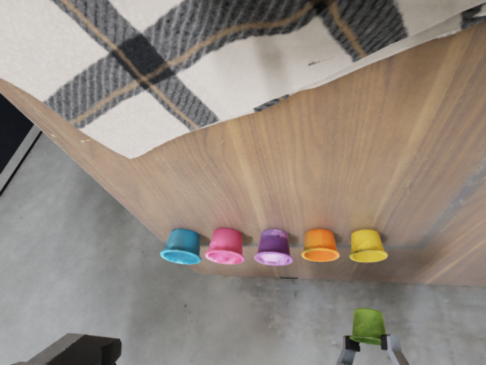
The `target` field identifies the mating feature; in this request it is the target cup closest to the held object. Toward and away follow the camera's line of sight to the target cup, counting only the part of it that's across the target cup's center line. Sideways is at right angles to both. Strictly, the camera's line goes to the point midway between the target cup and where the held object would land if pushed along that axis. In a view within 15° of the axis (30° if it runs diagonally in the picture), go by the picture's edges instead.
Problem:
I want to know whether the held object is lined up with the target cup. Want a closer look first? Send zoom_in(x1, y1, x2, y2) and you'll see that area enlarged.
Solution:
zoom_in(310, 215, 460, 365)
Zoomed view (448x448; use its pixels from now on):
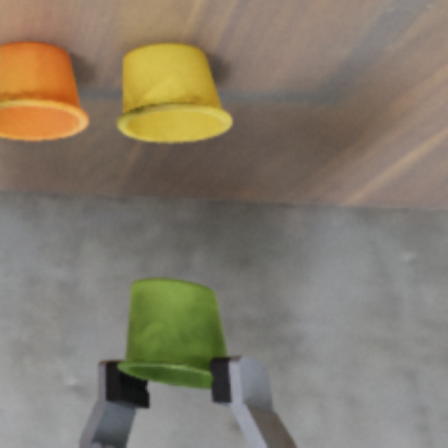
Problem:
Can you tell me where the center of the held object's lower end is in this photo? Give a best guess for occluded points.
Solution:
(172,288)
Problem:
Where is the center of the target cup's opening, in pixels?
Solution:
(173,126)
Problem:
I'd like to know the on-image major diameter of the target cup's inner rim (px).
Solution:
96 px
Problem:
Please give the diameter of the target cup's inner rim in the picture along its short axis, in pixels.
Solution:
30 px
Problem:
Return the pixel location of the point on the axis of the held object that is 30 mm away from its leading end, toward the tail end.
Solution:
(176,359)
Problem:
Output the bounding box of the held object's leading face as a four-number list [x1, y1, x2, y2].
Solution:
[130, 277, 216, 298]
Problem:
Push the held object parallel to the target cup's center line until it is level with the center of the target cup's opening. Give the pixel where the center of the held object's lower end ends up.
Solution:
(149,120)
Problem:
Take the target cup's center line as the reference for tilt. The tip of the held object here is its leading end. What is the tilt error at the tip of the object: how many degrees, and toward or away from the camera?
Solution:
3° away from the camera
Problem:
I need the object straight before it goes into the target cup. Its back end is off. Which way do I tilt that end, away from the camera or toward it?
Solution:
Away from the camera.
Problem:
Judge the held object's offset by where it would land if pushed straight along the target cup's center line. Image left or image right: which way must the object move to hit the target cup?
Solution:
Image right
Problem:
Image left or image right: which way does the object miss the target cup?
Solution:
Image left
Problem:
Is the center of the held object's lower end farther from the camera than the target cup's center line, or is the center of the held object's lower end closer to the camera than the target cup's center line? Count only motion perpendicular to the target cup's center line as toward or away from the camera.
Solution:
Closer
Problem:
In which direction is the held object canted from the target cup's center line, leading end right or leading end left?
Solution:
Right
